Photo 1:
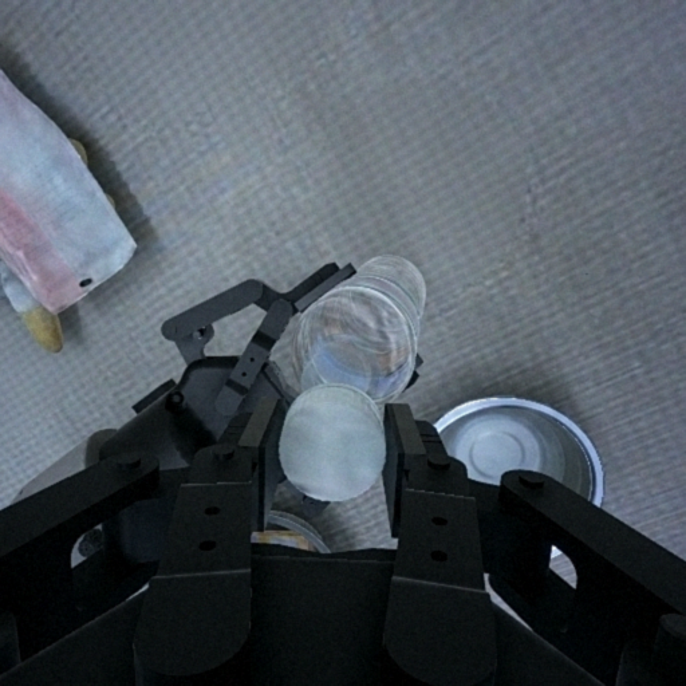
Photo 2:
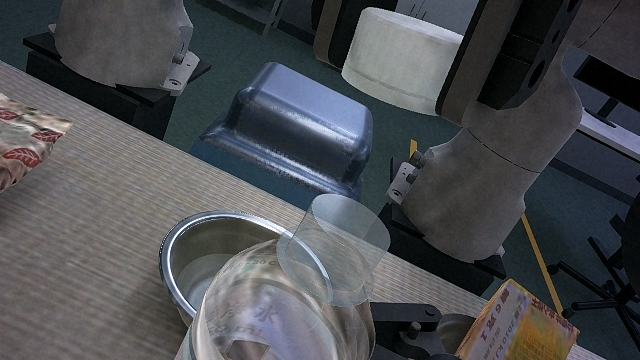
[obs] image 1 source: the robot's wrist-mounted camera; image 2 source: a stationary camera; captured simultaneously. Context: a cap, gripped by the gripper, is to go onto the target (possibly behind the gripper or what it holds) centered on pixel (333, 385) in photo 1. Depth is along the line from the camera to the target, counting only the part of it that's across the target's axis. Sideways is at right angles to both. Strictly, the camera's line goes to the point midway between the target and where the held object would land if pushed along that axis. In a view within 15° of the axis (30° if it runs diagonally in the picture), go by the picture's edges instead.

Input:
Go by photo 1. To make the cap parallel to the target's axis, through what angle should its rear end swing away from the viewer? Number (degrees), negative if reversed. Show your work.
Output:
Leading end at (333, 431)
10 mm back along its center line: (332, 444)
If it were straight, that would be at (327, 445)
The difference has a component of 3.5 px toward the viewer
At about 3.12 px/mm, that's 3.5 / 3.12 = 1.1 mm
Its rear end leans asin(1.1 / 10) = 6° that way, so its leading end points away from the viewer
Final answer: 6
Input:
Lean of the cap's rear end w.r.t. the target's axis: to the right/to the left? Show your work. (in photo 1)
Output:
Leading end at (333, 431)
10 mm back along its center line: (332, 444)
If it were straight, that would be at (327, 445)
The difference has a component of 4.0 px to the right
At about 3.5 px/mm, that's 4.0 / 3.5 = 1.1 mm
Its rear end leans asin(1.1 / 10) = 6° that way, so its leading end points to the left
Final answer: right
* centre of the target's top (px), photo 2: (351, 221)
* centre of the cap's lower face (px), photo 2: (399, 91)
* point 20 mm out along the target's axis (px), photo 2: (386, 165)
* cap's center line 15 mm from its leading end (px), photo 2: (421, 32)
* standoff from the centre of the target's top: 37.5 mm
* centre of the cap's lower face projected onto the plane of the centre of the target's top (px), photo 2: (334, 203)
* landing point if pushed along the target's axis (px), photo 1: (353, 388)
